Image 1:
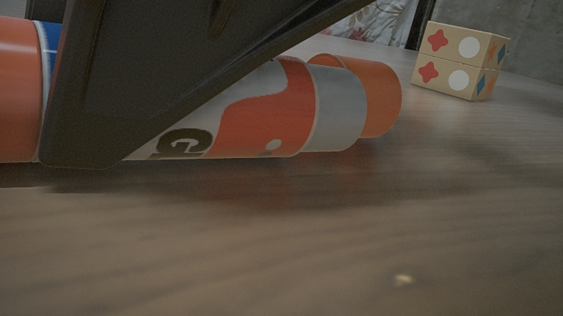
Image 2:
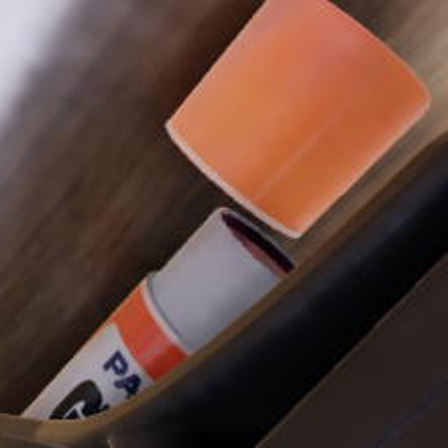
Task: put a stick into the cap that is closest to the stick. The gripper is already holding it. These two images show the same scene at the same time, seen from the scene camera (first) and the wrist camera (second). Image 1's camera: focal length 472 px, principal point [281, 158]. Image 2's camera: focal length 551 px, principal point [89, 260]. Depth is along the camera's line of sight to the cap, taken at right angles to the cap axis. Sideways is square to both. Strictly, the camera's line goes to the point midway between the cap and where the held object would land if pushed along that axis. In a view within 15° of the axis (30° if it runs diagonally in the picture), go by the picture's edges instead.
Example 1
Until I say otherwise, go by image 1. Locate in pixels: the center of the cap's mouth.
[319, 96]
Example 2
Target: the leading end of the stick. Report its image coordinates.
[336, 109]
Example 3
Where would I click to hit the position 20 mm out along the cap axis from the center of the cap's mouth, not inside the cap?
[268, 92]
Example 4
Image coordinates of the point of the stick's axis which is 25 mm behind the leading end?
[265, 105]
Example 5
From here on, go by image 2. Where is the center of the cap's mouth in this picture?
[232, 179]
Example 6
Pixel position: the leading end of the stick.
[270, 252]
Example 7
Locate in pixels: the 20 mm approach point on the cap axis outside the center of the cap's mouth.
[152, 267]
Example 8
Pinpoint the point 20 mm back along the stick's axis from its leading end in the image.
[194, 327]
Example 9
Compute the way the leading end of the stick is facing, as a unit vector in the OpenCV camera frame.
[0.59, -0.71, -0.40]
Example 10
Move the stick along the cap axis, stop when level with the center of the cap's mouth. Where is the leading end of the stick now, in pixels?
[297, 225]
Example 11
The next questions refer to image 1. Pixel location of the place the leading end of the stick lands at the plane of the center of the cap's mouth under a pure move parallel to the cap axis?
[352, 110]
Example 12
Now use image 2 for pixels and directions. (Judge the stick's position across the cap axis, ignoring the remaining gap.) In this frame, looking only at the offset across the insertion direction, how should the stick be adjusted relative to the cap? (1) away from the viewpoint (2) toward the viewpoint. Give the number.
2
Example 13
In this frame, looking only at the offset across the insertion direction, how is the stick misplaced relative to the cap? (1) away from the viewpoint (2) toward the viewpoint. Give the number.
1
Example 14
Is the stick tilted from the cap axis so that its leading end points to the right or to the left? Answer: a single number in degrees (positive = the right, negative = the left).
0
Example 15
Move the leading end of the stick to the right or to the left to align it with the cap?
left
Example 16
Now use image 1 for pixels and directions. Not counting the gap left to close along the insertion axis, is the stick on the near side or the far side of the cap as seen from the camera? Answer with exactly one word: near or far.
near
